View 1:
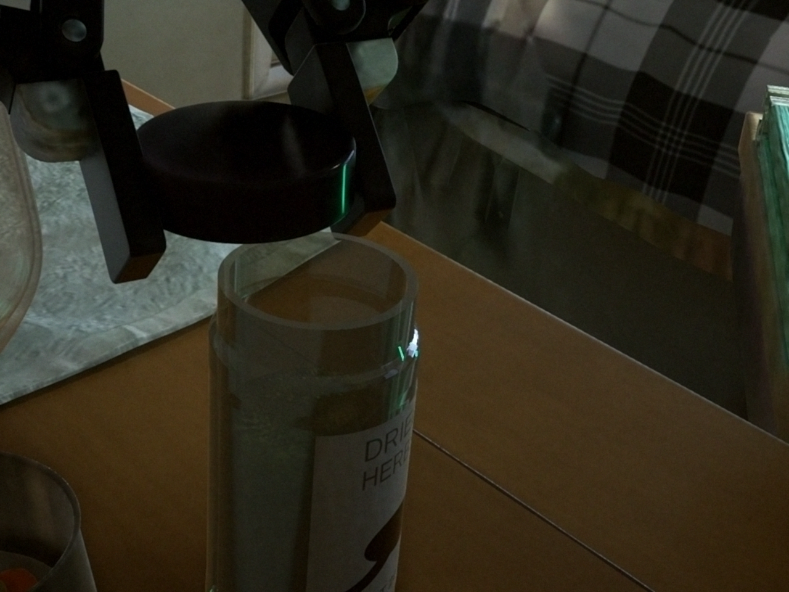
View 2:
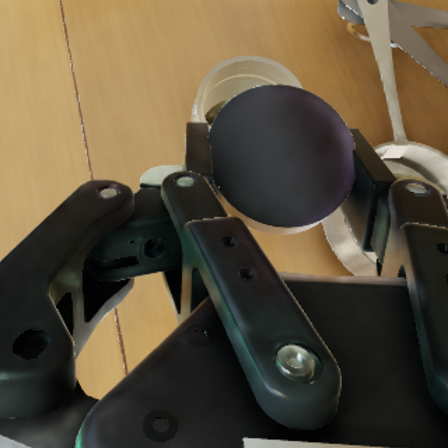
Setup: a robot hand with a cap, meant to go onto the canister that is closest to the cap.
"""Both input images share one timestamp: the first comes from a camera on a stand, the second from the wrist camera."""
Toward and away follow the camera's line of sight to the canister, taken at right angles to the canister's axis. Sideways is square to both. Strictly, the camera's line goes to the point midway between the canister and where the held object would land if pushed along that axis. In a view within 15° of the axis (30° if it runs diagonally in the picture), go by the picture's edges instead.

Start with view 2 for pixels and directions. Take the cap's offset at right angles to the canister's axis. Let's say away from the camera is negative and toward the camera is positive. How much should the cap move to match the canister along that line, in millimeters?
-20.8 mm
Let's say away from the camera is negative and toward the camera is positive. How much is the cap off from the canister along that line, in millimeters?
+20.8 mm
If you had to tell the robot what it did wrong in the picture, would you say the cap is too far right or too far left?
I'd say it's too far right.
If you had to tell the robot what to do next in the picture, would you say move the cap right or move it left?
I'd say move it left.
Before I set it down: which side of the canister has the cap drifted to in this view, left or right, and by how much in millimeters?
Right, 13.3 millimeters
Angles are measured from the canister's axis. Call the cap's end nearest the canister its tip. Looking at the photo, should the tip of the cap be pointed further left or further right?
It should be pointed further right.
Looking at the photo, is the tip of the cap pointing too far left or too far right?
It's pointing too far left.
